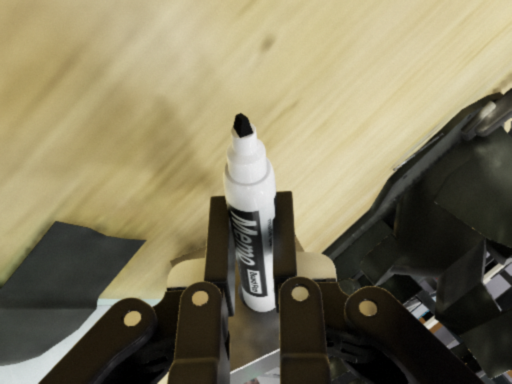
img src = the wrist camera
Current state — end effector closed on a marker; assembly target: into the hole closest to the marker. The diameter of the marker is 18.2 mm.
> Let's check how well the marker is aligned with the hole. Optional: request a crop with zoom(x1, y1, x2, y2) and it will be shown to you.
zoom(200, 220, 340, 360)
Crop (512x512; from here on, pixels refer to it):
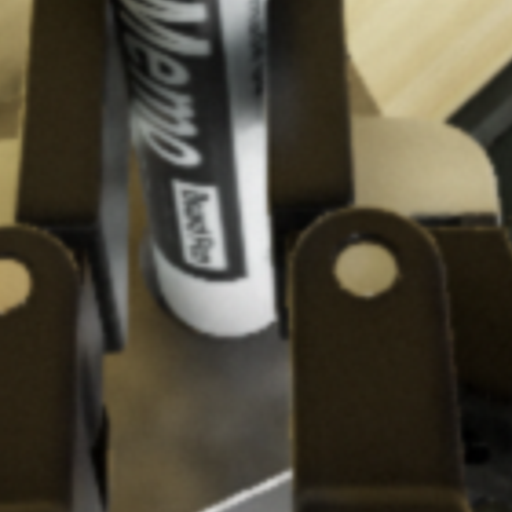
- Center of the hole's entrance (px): (226, 251)
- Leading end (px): (229, 269)
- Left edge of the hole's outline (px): (140, 260)
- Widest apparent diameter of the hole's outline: 174 px
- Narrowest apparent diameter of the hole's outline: 167 px
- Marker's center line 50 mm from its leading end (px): (206, 71)
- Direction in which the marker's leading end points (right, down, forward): [0.06, 0.59, 0.80]
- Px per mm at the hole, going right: 7.7
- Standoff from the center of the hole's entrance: 2.2 mm
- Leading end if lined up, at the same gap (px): (226, 245)
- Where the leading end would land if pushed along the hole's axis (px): (230, 275)
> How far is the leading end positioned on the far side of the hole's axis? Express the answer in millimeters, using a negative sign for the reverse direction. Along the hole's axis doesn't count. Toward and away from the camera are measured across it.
-3.2
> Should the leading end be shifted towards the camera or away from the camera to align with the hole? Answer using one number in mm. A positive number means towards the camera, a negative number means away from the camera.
-3.2
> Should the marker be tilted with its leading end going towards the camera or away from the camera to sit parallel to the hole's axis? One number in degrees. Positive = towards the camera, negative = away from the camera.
-5
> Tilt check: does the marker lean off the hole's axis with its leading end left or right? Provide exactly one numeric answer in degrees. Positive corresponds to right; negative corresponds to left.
0
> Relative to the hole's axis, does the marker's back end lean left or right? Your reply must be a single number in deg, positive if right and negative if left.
0
